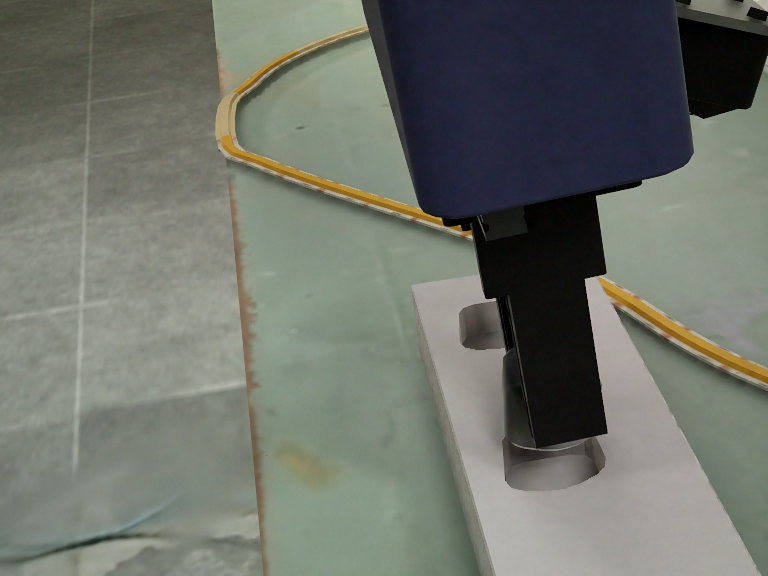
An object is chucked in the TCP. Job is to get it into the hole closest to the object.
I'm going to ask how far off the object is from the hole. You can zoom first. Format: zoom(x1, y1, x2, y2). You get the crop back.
zoom(440, 320, 650, 530)
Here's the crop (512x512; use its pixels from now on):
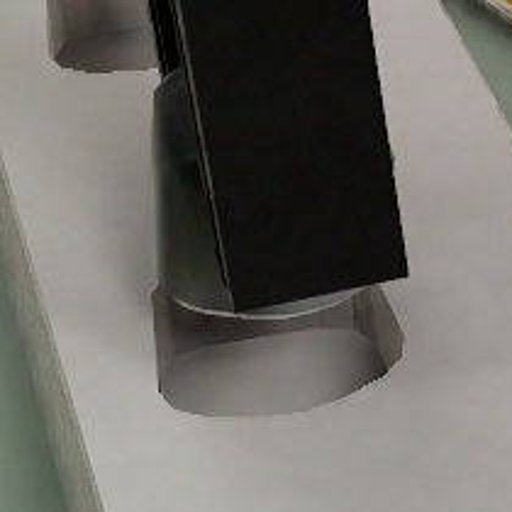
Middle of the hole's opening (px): (269, 332)
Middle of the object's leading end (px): (257, 258)
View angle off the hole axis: 59°
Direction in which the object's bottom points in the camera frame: [-0.02, 0.92, 0.40]
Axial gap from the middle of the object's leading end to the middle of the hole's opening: 5 mm
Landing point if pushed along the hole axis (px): (261, 301)
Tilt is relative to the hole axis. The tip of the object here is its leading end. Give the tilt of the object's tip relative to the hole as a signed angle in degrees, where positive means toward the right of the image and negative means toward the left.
-8°
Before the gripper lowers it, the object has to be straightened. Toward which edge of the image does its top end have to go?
Left
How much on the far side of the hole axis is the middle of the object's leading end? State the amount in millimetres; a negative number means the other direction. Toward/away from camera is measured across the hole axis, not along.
6
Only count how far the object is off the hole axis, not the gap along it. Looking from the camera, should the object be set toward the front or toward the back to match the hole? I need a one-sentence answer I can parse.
It should be set toward the front.
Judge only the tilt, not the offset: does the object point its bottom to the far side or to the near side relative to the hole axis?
Near side
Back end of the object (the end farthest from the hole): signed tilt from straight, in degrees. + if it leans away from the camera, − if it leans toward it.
2°
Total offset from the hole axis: 6 mm
